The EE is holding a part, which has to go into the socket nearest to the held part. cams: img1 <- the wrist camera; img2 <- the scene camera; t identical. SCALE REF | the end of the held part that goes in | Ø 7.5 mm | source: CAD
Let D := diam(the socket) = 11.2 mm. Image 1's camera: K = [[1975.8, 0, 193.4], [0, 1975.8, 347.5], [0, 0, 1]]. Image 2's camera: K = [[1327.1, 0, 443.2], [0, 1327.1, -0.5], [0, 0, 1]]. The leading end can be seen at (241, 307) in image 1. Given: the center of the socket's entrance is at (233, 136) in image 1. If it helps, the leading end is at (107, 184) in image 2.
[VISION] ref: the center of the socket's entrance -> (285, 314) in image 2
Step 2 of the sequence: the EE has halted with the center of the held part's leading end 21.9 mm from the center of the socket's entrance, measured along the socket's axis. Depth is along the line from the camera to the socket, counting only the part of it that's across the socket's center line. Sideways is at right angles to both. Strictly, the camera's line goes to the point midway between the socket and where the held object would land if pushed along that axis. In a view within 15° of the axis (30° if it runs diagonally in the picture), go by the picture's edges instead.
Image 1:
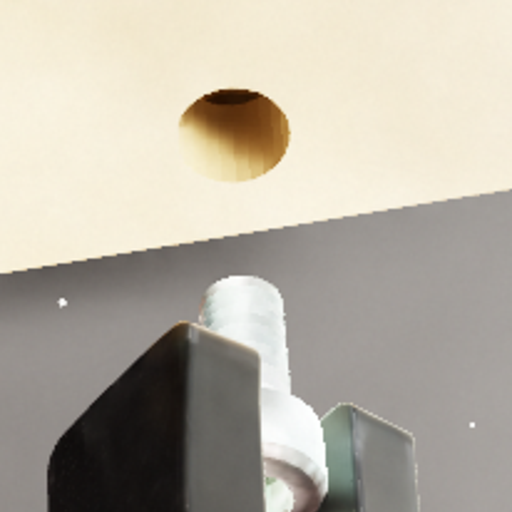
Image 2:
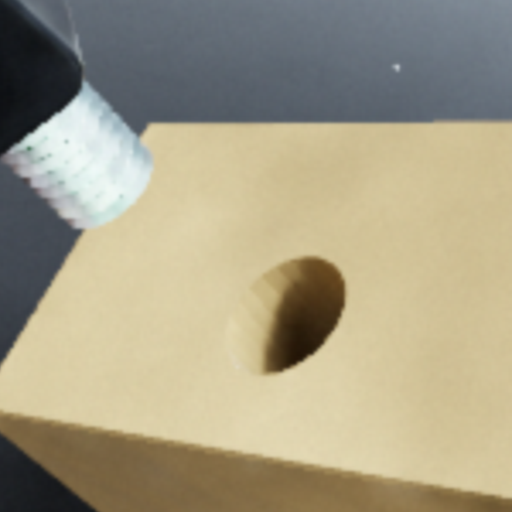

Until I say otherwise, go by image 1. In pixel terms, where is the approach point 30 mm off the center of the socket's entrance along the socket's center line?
(243, 336)
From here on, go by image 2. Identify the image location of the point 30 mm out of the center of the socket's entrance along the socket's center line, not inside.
(71, 72)
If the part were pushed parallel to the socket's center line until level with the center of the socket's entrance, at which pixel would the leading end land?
(262, 350)
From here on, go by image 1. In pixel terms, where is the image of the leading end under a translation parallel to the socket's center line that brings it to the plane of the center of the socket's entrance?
(233, 165)
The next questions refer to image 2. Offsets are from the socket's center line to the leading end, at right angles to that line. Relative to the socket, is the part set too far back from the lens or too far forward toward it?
Too far forward toward the lens, 1 mm.
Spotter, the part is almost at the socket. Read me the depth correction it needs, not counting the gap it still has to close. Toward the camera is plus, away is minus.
-1 mm
